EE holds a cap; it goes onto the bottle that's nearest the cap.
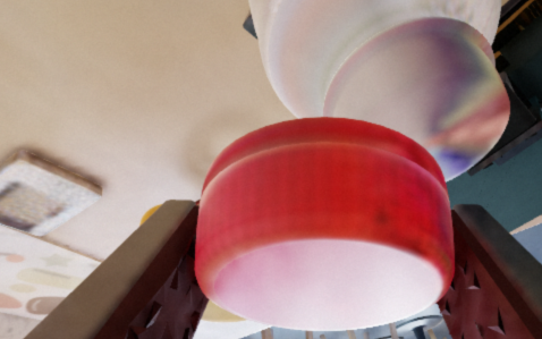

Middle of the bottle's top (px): (426, 143)
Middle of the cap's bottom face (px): (325, 203)
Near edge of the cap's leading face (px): (277, 119)
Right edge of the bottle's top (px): (511, 111)
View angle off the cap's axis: 55 degrees
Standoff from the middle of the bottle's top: 14.7 mm
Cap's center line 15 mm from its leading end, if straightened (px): (344, 280)
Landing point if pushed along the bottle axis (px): (309, 142)
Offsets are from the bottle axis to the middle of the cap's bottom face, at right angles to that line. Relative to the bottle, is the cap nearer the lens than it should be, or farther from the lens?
Nearer
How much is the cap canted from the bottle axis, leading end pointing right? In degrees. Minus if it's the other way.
+11
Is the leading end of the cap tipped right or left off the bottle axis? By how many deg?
Right, 11 degrees
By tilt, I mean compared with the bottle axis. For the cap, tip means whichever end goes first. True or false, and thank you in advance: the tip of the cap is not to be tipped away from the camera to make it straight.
True
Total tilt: 12 degrees
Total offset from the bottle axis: 25.8 mm
